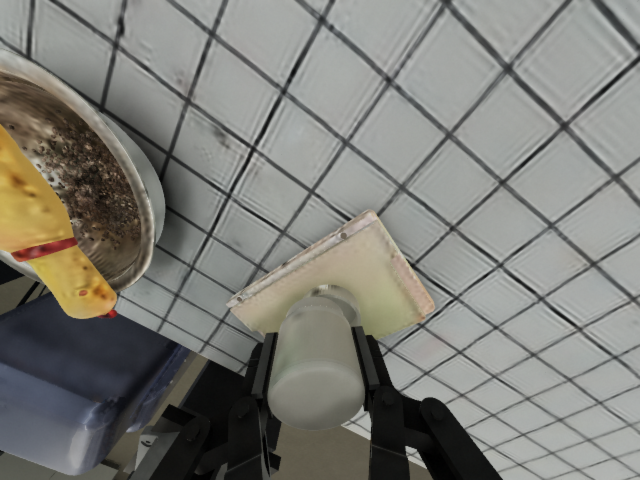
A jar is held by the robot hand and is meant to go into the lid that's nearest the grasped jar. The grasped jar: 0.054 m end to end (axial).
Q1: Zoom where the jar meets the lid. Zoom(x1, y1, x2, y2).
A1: zoom(220, 240, 410, 430)
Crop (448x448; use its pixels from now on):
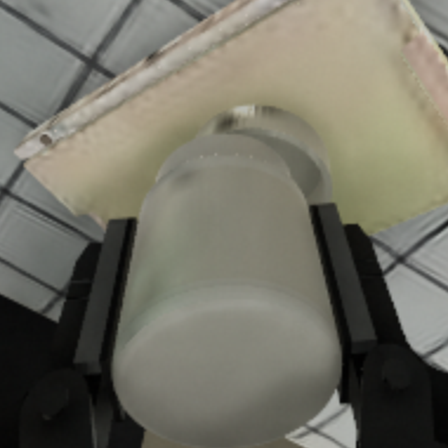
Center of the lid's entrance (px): [256, 189]
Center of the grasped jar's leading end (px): [223, 190]
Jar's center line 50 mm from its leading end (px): [227, 363]
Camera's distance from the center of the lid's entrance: 16.4 cm
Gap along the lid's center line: 4.8 mm
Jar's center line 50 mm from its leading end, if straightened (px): [196, 366]
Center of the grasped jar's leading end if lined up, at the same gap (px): [256, 201]
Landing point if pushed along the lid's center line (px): [225, 179]

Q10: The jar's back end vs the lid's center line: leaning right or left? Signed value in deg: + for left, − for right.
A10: -7

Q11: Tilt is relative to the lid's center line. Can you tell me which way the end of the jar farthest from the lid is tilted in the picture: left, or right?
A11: Right

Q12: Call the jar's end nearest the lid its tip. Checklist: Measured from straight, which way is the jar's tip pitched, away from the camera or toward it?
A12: The tip is pitched 2° away from the camera.

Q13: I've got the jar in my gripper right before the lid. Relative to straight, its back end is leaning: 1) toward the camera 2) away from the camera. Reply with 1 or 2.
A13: 1

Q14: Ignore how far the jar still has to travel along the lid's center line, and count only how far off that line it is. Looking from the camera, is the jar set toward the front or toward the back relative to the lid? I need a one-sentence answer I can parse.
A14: It is set toward the front.

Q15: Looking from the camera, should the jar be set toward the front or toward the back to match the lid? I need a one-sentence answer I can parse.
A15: It should be set toward the back.
